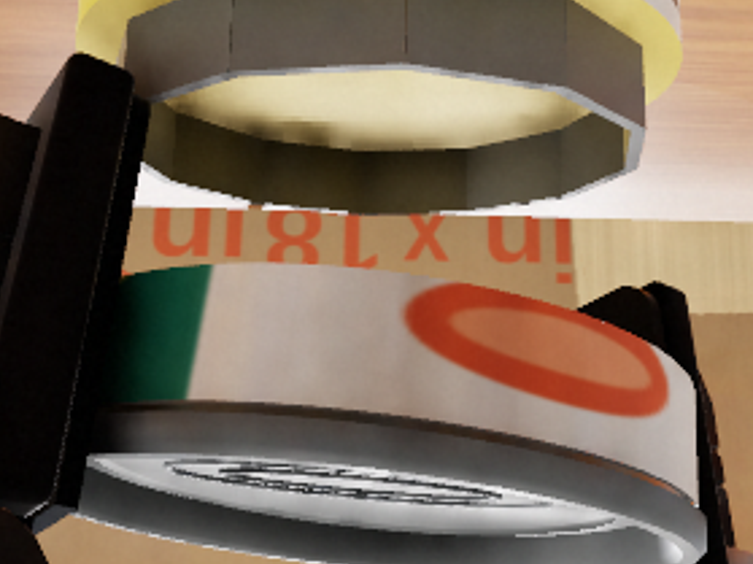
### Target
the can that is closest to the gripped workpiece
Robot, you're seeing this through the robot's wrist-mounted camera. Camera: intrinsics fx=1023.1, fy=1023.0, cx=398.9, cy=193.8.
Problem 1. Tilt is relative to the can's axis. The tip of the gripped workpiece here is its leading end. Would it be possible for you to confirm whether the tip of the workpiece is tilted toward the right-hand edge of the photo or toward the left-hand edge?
It is tilted toward the right-hand edge.
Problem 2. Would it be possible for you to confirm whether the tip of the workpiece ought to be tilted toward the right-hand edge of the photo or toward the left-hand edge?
It ought to be tilted toward the left-hand edge.
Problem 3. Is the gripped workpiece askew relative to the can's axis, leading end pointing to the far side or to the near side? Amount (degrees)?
Far side, 12 degrees
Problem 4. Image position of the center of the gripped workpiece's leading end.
(369,385)
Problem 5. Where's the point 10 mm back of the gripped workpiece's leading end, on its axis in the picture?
(357,486)
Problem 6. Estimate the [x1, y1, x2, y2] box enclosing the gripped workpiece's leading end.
[49, 263, 694, 457]
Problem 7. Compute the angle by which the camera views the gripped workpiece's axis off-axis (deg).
75 degrees
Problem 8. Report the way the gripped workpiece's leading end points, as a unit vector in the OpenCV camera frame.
[0.10, -0.89, 0.44]
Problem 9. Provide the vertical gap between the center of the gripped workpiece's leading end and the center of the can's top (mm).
24 mm
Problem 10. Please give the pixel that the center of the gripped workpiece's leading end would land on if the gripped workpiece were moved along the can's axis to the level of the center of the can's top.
(374,159)
